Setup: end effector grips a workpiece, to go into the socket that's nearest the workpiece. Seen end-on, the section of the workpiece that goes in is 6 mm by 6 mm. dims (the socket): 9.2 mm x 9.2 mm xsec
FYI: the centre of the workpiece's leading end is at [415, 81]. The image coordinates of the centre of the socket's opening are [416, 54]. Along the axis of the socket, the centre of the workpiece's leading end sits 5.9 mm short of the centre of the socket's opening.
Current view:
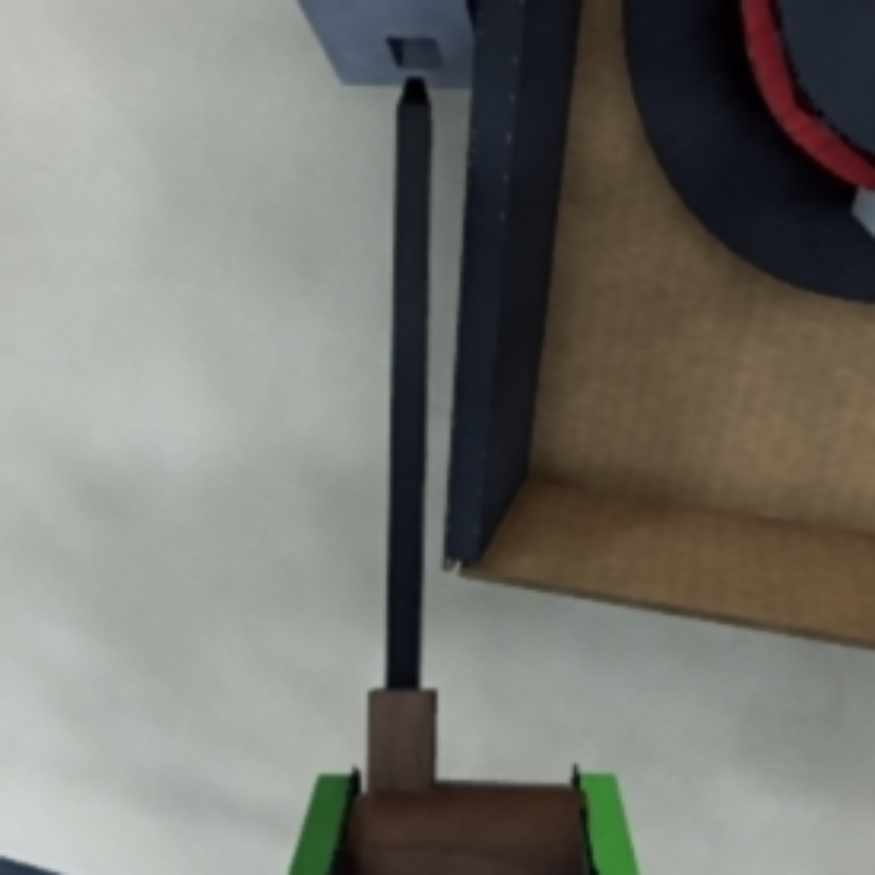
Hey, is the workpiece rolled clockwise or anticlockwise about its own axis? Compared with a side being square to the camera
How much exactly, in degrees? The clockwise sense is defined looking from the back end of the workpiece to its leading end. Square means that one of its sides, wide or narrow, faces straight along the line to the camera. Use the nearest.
Unclear from this view: somewhere between 11° clockwise and 26° anticlockwise. A closer look or another angle would help.

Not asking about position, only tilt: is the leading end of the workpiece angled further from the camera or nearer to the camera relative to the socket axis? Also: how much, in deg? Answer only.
Further, 6°

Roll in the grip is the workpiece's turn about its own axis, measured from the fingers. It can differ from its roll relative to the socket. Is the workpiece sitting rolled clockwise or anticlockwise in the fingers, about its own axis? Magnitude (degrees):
Can't tell exactly from this view: somewhere between 15° clockwise and 22° anticlockwise. A closer look or another angle would help.

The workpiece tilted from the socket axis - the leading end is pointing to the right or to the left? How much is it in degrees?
Left, 8°

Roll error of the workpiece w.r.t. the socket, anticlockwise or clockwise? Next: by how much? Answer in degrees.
Unclear from this view: somewhere between 13° clockwise and 24° anticlockwise. A closer look or another angle would help.
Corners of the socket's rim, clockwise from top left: [384, 36], [435, 37], [446, 70], [398, 69]
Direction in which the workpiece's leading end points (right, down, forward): [0.02, -1.00, 0.01]
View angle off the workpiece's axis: 56°
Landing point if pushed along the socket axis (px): [421, 46]
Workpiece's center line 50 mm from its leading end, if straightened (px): [366, 369]
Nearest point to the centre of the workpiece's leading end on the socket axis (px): [410, 88]
